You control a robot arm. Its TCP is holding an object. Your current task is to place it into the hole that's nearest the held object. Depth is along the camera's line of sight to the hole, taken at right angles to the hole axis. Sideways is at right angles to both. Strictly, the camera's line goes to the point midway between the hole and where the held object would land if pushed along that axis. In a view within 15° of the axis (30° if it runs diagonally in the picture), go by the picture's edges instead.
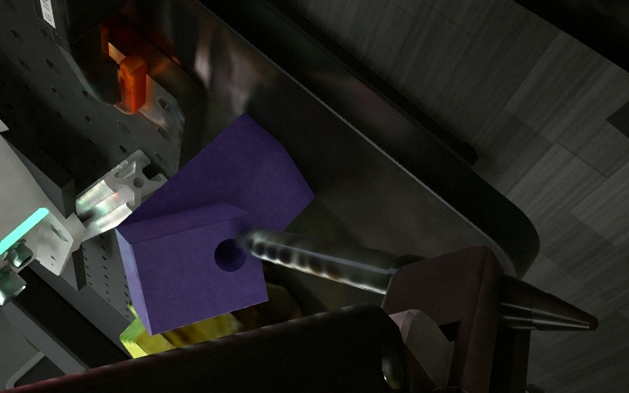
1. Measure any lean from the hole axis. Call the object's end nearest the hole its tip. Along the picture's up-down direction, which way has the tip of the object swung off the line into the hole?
Downward

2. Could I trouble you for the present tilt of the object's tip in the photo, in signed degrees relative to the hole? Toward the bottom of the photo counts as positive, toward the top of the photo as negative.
+5°

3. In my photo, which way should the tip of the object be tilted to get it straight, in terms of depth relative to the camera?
Away from the camera

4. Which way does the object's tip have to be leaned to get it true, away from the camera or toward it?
Away

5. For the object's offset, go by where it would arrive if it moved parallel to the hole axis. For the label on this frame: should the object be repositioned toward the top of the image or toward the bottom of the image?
Bottom

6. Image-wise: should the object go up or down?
Down

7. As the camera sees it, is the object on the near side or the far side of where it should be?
the far side
